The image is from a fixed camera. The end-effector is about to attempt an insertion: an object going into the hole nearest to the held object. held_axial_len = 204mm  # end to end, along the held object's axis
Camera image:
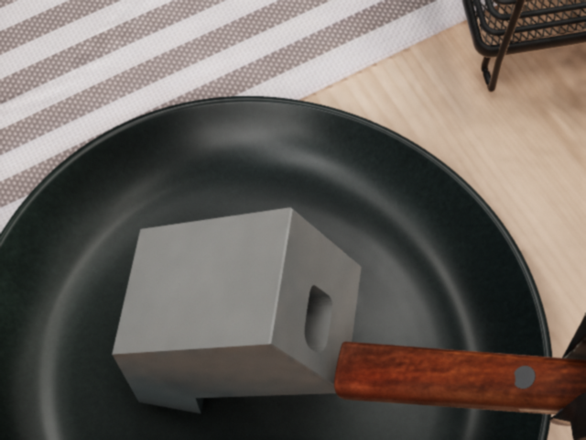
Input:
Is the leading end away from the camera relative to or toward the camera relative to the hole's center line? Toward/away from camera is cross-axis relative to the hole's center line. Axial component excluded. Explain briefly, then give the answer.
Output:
Leading end at (342, 371), hole at (318, 320)
Gap along the axis ≈ 5.2 mm
Pushed straight in, it lands at (328, 371)
Its miss has a component of 6.9 px away from the camera
Scale that way ≈ 1.67 px/mm
Offset = 6.9 / 1.67 = 4.1 mm
So: away

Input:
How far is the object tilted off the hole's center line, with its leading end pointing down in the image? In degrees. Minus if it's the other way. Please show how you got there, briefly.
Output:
Leading end at (342, 371)
50 mm back along its center line: (493, 381)
If it were straight, that would be at (496, 363)
The difference has a component of 17.6 px down in the image
At about 3.6 px/mm, that's 17.6 / 3.6 = 4.9 mm
Its tail end leans asin(4.9 / 50) = 6° that way, so its leading end points up in the image
So: -6

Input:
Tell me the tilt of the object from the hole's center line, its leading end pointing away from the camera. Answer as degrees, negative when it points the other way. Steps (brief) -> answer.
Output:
If it were straight, the object would be seen about 60° from end-on
It's seen about 57° from end-on
Its tail end leans 60 - 57 = 3° toward the camera, so its leading end points away from the camera
So: 3

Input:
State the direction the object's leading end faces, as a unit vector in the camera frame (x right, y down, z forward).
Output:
[-0.81, 0.02, 0.58]

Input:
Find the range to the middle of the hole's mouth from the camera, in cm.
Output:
33.1 cm
